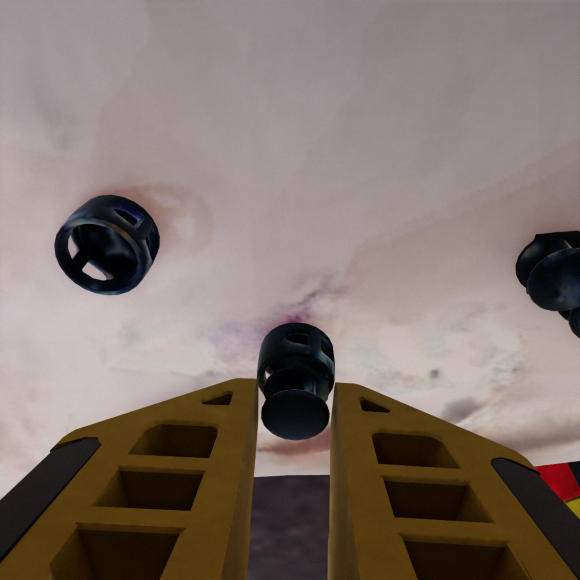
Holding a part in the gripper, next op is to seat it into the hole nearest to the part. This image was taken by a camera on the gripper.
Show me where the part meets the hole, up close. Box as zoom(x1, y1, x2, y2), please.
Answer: zoom(240, 330, 370, 460)
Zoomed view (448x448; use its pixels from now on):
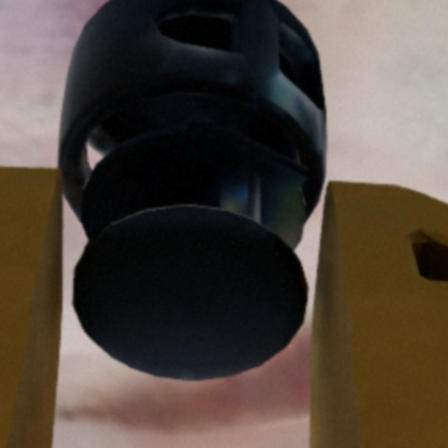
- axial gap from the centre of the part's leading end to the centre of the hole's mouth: 2 mm
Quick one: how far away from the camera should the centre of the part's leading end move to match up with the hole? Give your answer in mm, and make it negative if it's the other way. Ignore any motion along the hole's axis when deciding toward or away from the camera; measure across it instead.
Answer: 0
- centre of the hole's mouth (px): (190, 180)
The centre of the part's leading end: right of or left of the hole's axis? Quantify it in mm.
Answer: 0 mm
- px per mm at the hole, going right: 16.7
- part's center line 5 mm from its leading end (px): (190, 271)
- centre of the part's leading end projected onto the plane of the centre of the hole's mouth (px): (194, 180)
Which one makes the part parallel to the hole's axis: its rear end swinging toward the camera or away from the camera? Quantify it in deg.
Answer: toward, 1°
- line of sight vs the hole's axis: 45°
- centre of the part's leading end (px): (193, 205)
